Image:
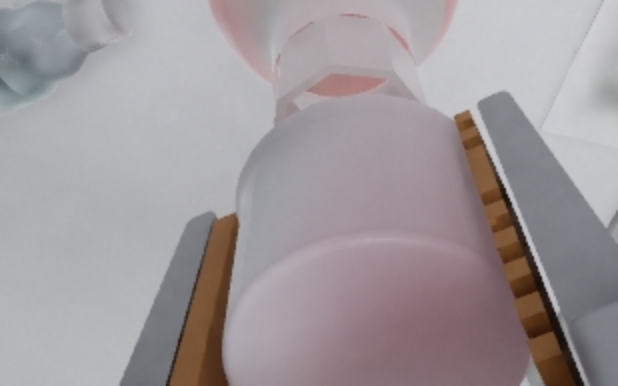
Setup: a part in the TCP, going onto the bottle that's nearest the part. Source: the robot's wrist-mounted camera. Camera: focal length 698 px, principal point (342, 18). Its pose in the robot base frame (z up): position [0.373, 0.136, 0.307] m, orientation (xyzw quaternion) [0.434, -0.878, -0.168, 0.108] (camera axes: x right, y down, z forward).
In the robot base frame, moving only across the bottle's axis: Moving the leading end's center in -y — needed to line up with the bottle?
no

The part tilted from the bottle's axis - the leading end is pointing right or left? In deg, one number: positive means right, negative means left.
1

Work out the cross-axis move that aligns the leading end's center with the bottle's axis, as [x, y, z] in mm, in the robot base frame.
[-1.1, 1.7, 0.0]

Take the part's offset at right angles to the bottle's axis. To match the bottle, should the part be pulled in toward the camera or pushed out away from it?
Pushed out

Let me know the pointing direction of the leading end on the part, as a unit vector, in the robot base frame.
[0.00, -0.01, -1.00]

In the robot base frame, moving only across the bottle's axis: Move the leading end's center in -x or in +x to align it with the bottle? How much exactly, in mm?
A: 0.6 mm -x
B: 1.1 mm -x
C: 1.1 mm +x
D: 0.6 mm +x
B

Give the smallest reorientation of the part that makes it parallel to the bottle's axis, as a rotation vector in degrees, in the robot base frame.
[1, 0, 0]

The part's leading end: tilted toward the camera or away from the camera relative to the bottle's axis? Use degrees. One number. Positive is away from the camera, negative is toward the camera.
0

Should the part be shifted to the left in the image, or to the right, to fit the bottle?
It should be shifted to the left.

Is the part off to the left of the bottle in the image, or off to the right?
It's off to the right.
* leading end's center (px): (364, 206)
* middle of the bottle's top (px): (350, 135)
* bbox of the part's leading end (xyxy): [235, 94, 492, 303]
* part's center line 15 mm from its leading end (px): (374, 300)
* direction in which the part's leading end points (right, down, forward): [-0.03, -0.40, 0.92]
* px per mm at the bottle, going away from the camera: 5.7
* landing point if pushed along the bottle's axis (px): (355, 124)
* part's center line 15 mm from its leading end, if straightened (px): (375, 299)
